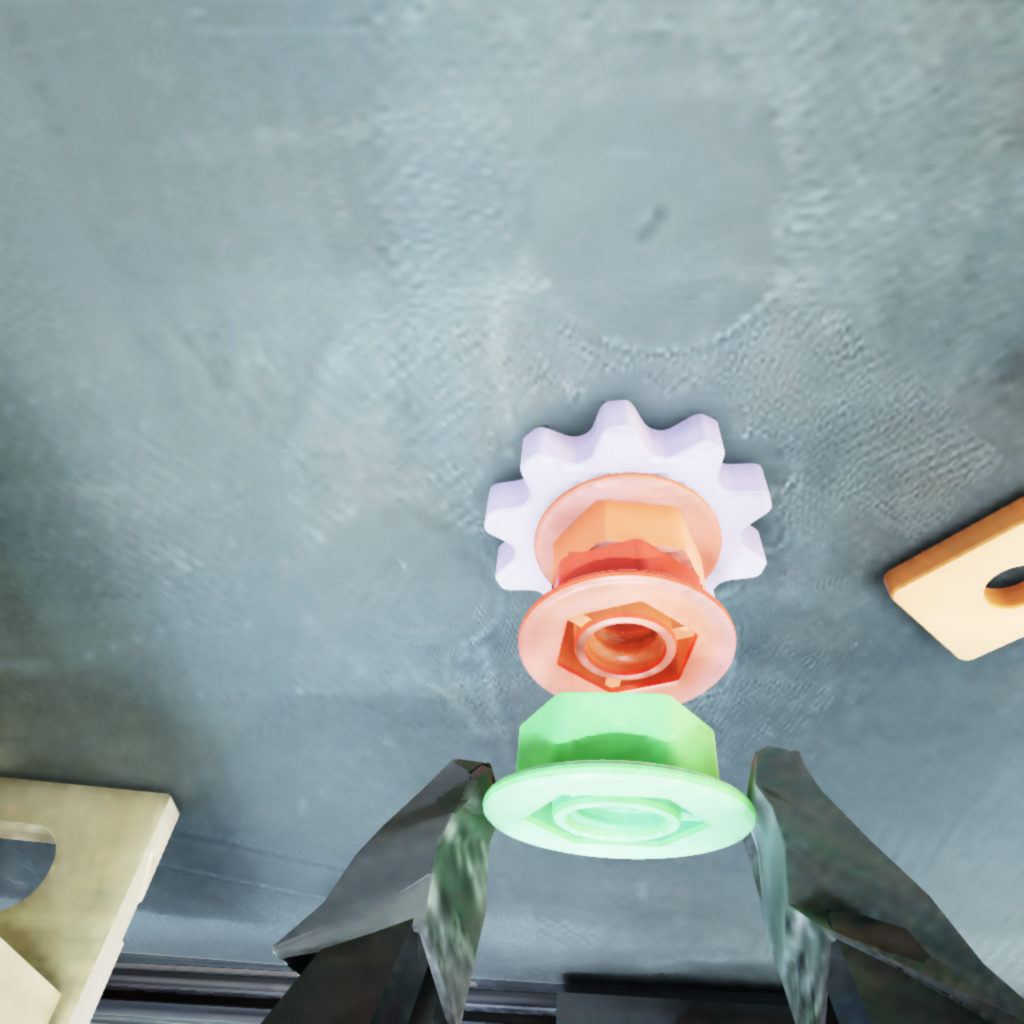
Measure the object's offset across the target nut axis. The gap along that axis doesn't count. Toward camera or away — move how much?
5.2 mm away from the camera.
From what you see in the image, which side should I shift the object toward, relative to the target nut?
The right
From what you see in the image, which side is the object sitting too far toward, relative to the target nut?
The left
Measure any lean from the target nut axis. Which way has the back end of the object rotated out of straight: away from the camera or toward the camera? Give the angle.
Away from the camera, 10.3°
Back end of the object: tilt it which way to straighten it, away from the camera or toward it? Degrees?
Toward the camera, 10.3°
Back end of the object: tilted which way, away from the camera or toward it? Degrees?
Away from the camera, 10.3°
